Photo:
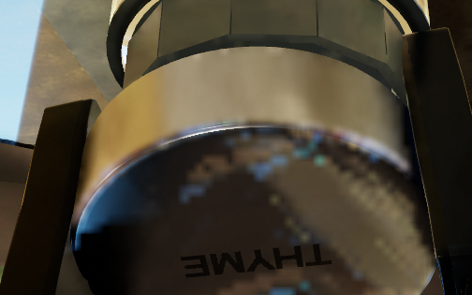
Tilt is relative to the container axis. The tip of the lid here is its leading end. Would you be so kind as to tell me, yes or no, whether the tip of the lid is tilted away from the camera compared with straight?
Yes
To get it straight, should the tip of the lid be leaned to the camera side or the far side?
Lean it 13.0° to the camera side.
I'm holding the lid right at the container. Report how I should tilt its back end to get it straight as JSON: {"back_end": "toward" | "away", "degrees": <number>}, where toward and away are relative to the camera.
{"back_end": "away", "degrees": 13.0}
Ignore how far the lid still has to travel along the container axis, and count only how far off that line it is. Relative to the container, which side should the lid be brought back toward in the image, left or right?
Right
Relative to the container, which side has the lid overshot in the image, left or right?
Left
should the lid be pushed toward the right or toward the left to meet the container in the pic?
toward the right
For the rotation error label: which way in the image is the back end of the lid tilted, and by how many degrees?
Right, 2.1°
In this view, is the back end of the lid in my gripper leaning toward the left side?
No
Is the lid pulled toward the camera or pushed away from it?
pushed
